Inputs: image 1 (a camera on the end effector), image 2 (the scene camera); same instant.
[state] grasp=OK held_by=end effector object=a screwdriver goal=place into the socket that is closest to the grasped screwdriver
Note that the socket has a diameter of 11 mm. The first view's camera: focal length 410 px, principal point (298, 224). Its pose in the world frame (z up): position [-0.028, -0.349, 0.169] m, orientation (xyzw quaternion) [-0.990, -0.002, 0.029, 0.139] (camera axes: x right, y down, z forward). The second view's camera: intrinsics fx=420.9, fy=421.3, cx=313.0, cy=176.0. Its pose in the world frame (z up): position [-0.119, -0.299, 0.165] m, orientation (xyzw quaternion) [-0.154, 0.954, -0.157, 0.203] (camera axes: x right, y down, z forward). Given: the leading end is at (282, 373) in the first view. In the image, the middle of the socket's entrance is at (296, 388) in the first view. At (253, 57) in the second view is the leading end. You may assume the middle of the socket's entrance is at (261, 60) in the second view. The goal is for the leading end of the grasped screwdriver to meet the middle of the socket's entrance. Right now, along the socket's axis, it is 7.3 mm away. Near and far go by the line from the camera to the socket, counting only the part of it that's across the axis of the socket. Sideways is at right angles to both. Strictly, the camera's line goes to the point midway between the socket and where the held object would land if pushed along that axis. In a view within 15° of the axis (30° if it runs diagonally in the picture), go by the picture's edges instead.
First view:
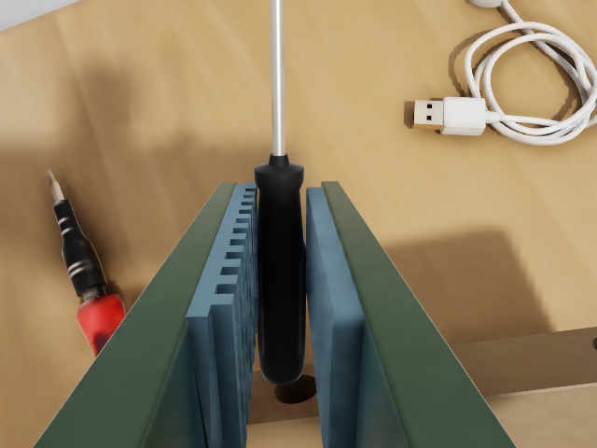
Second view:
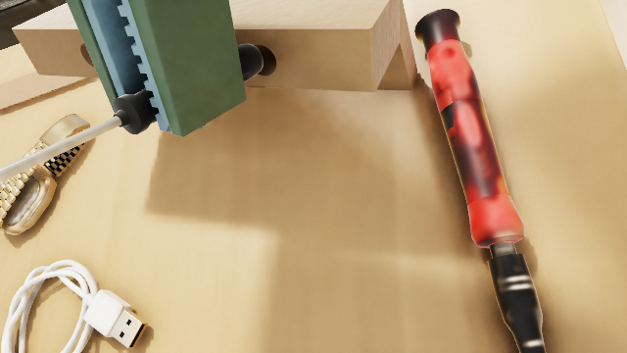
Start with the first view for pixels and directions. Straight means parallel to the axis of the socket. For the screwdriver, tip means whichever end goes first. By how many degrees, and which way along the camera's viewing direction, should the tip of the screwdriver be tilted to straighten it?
10° toward the camera

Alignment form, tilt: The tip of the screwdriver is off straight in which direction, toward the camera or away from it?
The tip is off straight by 10° away from the camera.

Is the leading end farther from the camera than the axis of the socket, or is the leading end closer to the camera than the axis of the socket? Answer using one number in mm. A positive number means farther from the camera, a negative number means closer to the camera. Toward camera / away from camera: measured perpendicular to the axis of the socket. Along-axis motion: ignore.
-4

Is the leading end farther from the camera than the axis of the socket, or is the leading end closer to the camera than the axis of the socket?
Closer

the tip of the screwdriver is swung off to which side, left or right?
left
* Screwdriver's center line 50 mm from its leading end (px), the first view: (278, 154)
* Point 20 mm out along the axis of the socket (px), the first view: (282, 312)
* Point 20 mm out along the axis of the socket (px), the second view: (232, 90)
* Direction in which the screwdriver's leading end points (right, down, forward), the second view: [0.51, -0.48, 0.71]
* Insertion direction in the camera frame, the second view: [0.34, -0.63, 0.69]
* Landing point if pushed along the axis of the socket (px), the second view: (263, 47)
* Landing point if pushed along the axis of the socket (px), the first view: (287, 401)

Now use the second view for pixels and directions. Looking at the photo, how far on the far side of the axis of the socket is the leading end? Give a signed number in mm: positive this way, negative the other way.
-4

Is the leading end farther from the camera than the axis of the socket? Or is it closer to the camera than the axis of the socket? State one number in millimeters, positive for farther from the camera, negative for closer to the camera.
-4
